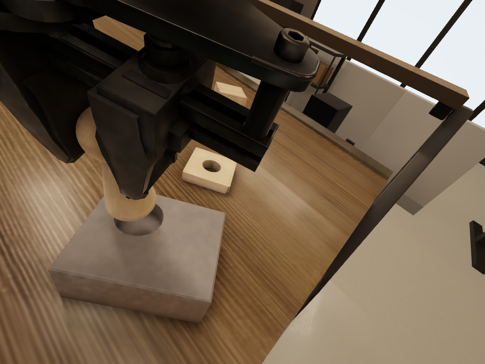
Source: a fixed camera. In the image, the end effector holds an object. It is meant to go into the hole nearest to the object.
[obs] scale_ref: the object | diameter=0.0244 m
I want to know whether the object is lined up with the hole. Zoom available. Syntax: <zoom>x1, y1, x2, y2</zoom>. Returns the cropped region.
<zoom>50, 170, 160, 280</zoom>
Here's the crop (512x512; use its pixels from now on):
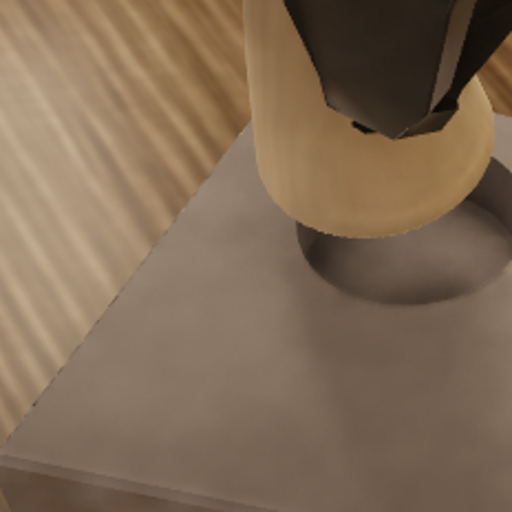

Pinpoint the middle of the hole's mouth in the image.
(417, 215)

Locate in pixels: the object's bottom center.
(380, 137)

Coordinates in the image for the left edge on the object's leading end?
(257, 145)

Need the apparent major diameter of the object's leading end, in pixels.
241 px

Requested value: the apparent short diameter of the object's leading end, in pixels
190 px

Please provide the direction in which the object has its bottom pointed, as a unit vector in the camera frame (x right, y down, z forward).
[-0.26, 0.52, 0.81]

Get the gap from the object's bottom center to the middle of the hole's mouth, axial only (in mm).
17 mm

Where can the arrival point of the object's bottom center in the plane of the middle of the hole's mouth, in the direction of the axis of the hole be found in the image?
(379, 227)

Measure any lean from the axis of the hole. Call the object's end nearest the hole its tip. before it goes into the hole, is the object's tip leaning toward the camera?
no

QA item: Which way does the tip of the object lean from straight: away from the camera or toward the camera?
The tip leans 14° away from the camera.

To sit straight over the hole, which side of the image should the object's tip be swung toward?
Left

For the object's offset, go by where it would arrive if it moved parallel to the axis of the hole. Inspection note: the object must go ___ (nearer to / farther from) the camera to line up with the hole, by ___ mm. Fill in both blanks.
Farther from, 2 mm

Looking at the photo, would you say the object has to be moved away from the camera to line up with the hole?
Yes
